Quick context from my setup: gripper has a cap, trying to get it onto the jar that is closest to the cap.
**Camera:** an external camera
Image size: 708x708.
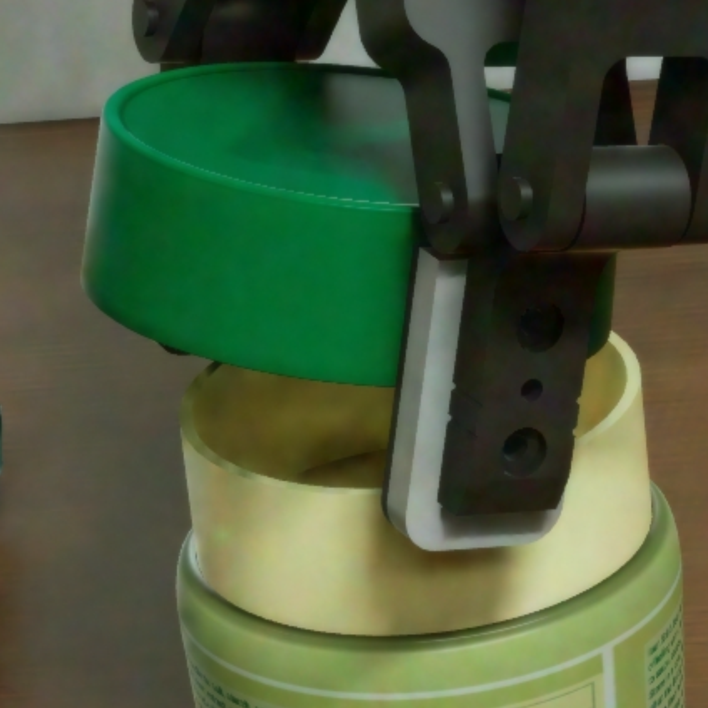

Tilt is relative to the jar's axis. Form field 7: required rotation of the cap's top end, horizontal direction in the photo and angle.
Left, 12°

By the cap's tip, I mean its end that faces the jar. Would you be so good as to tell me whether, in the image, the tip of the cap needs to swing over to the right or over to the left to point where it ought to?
It needs to swing 12° over to the right.

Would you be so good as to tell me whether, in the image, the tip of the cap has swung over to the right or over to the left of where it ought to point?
It has swung 12° over to the left.

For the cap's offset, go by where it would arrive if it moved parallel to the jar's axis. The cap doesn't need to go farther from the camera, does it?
Yes, it does.

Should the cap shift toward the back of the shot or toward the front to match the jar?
Toward the back

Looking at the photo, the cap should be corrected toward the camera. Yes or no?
No

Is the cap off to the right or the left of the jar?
It's off to the left.

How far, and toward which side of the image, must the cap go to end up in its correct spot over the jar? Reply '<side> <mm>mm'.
right 7mm

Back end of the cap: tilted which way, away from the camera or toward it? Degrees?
Away from the camera, 6°

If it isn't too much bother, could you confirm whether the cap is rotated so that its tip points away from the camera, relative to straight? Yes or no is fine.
No
